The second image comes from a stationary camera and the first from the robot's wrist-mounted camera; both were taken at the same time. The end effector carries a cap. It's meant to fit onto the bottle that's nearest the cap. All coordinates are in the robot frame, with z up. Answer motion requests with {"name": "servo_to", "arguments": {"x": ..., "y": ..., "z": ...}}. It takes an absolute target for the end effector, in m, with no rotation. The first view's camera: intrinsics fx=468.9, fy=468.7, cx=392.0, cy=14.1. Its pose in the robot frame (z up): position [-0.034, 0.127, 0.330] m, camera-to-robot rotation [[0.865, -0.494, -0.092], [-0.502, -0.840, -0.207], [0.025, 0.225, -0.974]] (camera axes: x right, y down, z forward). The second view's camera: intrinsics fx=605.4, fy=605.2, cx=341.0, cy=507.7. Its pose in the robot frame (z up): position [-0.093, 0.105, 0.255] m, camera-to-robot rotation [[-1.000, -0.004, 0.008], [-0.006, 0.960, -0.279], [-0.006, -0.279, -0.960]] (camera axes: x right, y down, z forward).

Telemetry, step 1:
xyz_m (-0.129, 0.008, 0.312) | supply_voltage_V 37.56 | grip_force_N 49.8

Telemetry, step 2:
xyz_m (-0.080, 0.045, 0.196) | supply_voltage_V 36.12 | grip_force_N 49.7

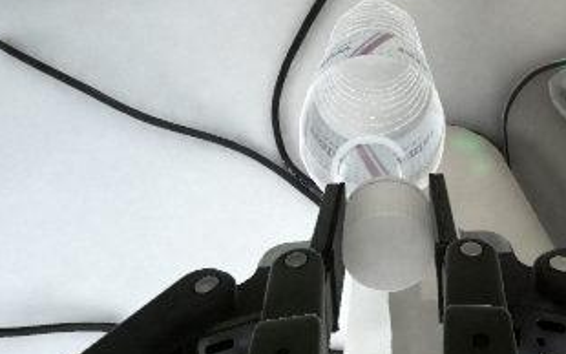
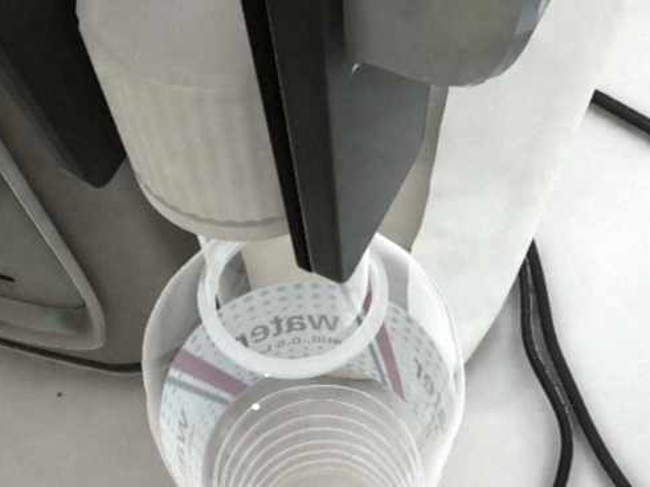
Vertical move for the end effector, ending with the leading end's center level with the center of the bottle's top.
{"name": "servo_to", "arguments": {"x": -0.080, "y": 0.045, "z": 0.192}}

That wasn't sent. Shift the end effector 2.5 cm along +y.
{"name": "servo_to", "arguments": {"x": -0.080, "y": 0.070, "z": 0.196}}

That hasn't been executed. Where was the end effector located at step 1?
(-0.129, 0.008, 0.312)
